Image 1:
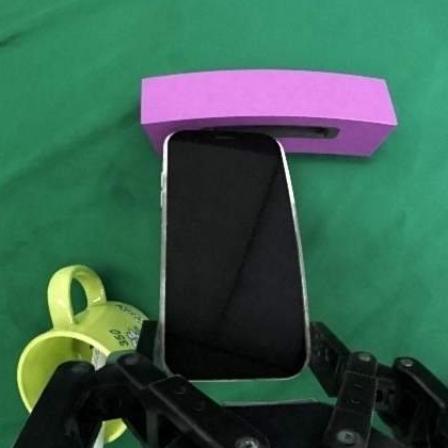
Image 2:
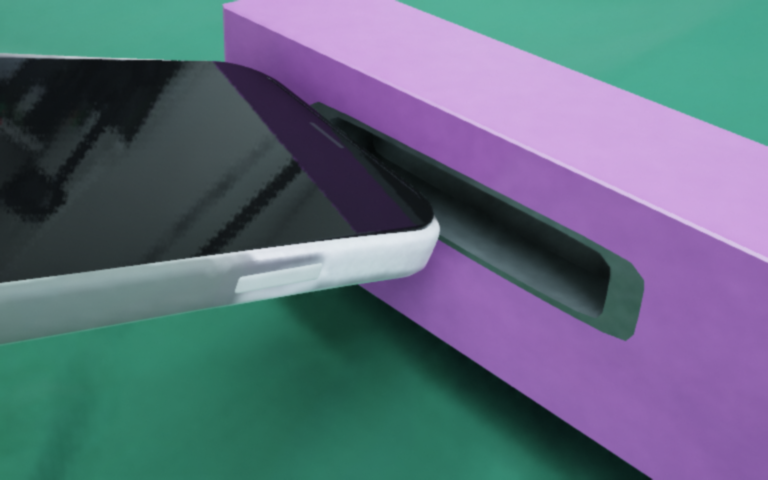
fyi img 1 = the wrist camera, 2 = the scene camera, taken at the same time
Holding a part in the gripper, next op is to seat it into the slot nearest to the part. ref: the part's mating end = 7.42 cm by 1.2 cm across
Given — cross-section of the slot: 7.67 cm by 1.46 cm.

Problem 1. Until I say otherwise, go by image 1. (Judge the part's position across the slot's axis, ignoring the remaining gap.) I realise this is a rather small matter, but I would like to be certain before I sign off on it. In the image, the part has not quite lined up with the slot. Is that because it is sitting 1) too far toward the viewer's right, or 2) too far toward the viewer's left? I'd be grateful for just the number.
2
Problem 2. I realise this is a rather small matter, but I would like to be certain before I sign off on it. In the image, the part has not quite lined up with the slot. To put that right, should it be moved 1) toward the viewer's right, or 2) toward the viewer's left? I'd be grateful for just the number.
1
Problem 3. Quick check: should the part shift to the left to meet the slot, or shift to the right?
It should shift to the right.
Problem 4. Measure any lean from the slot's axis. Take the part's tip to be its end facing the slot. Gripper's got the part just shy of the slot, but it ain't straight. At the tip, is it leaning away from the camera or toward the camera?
Away
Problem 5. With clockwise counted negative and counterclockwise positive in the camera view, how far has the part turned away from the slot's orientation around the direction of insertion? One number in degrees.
-9°
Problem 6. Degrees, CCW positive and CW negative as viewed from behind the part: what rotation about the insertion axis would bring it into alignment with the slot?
9°
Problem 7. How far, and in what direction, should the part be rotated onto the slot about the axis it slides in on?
9 degrees counterclockwise
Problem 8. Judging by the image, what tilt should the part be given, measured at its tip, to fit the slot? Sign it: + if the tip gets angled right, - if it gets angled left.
2°
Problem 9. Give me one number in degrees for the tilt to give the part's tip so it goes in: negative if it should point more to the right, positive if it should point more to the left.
-2°
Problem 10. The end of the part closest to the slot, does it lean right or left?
It leans left.
